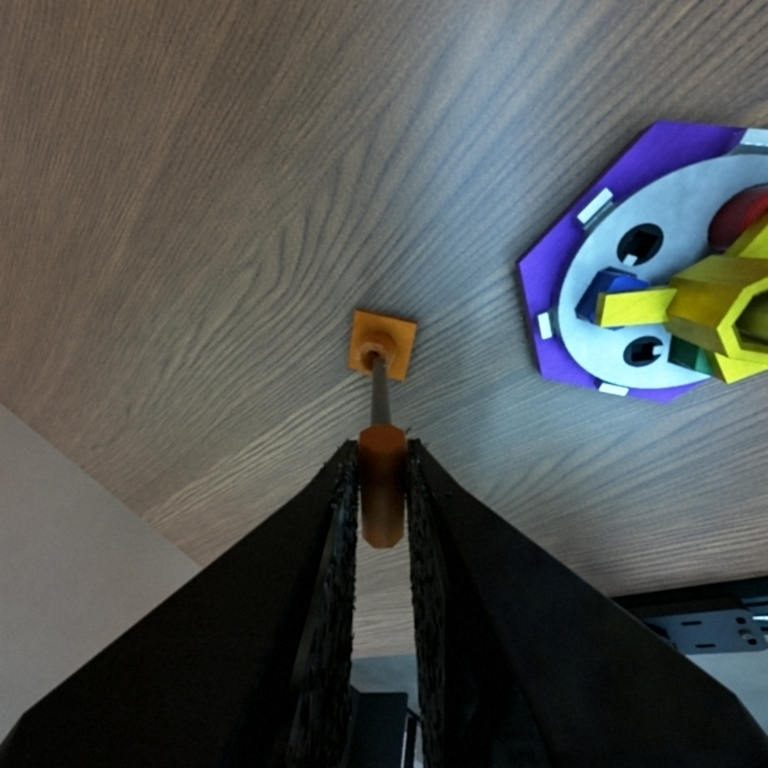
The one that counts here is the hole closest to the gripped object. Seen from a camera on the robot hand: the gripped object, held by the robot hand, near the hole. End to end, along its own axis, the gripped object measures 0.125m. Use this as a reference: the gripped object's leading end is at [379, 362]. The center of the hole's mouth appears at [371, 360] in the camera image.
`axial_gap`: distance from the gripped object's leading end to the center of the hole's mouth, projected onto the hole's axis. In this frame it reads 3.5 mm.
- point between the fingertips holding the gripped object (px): [382, 454]
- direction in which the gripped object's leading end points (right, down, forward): [-0.02, -0.41, 0.91]
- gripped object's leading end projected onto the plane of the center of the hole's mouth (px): [380, 360]
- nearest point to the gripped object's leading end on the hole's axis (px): [370, 361]
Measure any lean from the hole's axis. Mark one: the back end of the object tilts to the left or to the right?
right
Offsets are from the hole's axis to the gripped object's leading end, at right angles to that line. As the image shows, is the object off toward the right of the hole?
Yes
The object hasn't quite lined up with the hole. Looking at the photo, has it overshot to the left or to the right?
It has overshot to the right.
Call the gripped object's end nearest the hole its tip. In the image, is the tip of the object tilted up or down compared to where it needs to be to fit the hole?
down
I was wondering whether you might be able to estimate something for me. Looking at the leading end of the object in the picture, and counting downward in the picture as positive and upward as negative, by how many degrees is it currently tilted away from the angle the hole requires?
+2.9°
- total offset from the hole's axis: 6.6 mm
